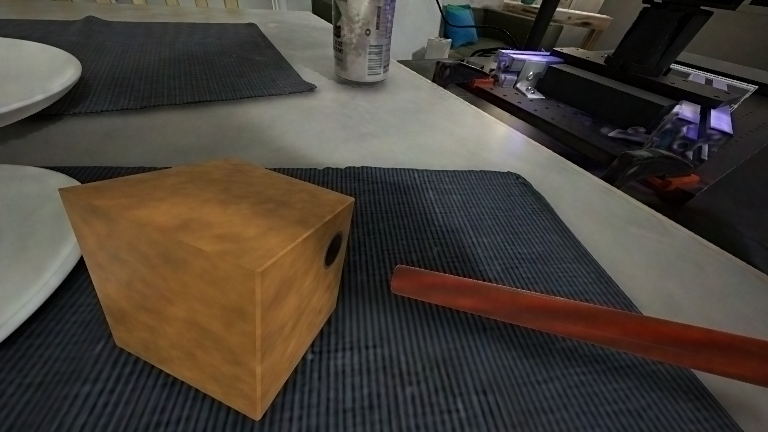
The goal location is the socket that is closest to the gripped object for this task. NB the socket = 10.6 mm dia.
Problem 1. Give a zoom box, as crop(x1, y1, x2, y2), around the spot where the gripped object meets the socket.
crop(280, 130, 490, 340)
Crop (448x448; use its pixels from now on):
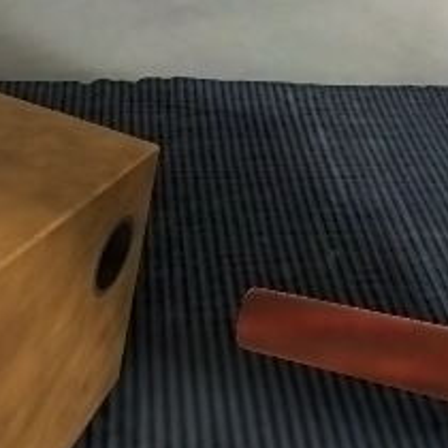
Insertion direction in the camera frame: [-0.93, -0.31, 0.18]
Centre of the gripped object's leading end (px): (247, 316)
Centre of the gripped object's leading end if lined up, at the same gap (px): (251, 306)
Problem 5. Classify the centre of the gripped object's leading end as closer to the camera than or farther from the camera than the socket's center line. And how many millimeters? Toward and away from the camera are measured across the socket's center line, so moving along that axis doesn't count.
2 mm closer
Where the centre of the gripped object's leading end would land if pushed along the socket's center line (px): (107, 263)
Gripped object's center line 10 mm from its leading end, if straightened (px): (318, 343)
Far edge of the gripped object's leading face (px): (255, 318)
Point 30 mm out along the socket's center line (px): (311, 329)
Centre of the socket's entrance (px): (114, 255)
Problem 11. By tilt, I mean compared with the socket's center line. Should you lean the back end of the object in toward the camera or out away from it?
away
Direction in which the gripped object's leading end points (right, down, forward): [-0.92, -0.12, 0.37]
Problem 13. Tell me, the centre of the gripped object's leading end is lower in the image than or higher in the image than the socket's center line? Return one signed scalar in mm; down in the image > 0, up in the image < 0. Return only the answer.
1
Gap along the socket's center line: 21 mm
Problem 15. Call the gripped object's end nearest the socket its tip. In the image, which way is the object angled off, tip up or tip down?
Tip down
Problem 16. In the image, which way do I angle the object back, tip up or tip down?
Tip up
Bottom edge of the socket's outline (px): (100, 290)
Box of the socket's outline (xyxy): [96, 221, 131, 290]
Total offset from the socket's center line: 2 mm
